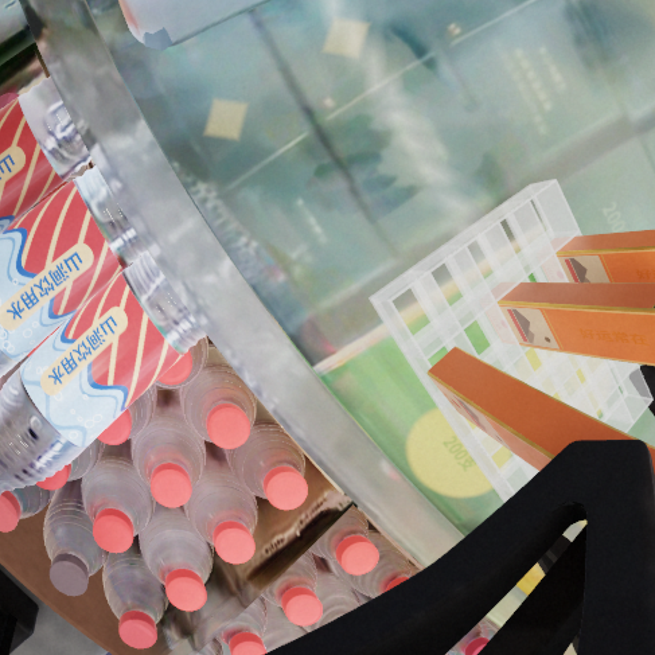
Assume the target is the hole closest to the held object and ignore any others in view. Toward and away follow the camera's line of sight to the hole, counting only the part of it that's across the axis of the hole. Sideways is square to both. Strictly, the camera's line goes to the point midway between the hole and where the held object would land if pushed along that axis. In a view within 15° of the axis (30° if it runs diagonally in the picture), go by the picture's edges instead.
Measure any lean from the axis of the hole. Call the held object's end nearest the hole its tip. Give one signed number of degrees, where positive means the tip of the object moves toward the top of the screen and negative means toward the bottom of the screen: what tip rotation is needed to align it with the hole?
-8
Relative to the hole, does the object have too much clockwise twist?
No.
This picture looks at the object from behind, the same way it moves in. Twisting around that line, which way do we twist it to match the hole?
Clockwise.
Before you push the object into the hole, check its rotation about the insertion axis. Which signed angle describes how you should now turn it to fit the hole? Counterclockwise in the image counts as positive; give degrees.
-7°
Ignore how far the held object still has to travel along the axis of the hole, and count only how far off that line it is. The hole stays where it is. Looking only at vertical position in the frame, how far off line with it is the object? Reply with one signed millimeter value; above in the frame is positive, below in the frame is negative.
-3 mm
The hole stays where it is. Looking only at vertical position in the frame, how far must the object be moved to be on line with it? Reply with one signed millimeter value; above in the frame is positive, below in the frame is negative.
+3 mm
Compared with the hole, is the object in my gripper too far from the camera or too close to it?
It's too close to the camera.
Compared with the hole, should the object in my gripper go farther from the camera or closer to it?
It should go farther from the camera.
